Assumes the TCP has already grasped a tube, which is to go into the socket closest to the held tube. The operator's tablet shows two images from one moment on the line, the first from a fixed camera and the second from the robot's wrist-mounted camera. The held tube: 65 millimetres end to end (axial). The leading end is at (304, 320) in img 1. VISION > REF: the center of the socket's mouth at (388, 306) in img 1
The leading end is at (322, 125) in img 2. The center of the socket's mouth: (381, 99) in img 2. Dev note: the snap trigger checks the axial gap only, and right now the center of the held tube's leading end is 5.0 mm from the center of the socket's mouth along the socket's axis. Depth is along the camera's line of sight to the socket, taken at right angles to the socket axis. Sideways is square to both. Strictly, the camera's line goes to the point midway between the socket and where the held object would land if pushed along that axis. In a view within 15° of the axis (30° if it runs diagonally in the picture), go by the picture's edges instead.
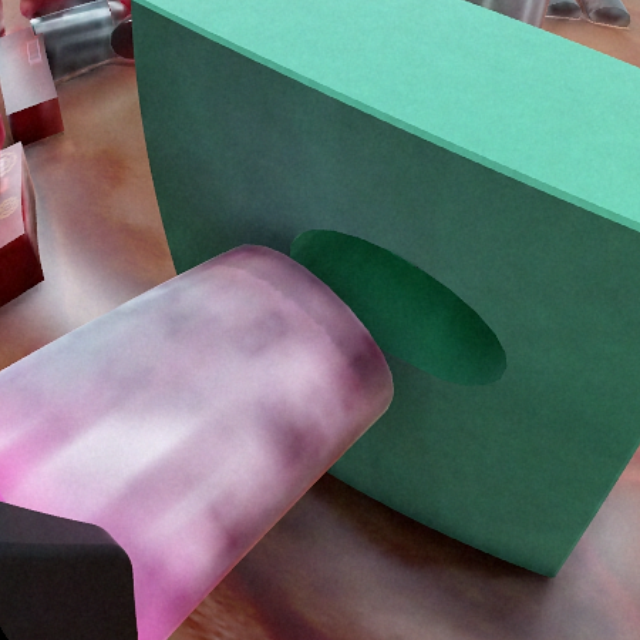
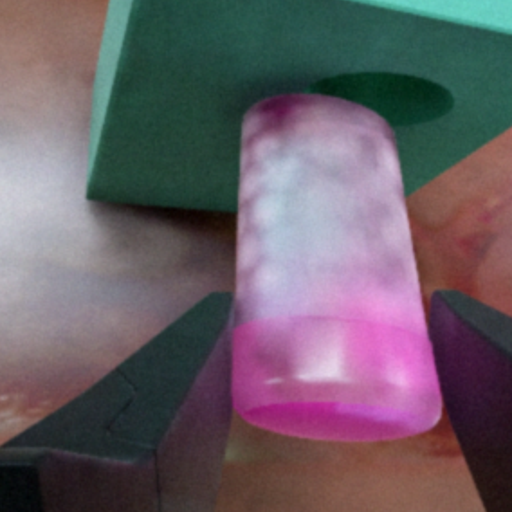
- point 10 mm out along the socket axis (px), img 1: (349, 357)
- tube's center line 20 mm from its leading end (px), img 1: (203, 390)
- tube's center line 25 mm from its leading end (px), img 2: (328, 221)
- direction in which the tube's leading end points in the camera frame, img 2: [0.01, -0.82, 0.57]
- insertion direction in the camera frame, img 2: [-0.04, -0.93, 0.37]
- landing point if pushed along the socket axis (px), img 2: (320, 105)
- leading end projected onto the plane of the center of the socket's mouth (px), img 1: (323, 298)
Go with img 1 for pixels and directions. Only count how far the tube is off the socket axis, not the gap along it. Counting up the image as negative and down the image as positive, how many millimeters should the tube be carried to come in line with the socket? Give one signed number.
+7.7 mm
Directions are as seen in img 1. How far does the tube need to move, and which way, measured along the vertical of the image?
7.7 mm toward the bottom
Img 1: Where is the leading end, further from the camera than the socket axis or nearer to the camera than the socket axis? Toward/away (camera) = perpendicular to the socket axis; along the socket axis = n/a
further
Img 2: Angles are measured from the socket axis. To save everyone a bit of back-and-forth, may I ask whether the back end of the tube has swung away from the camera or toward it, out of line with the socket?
Toward
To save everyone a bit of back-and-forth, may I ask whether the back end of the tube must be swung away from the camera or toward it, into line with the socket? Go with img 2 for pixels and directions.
Away
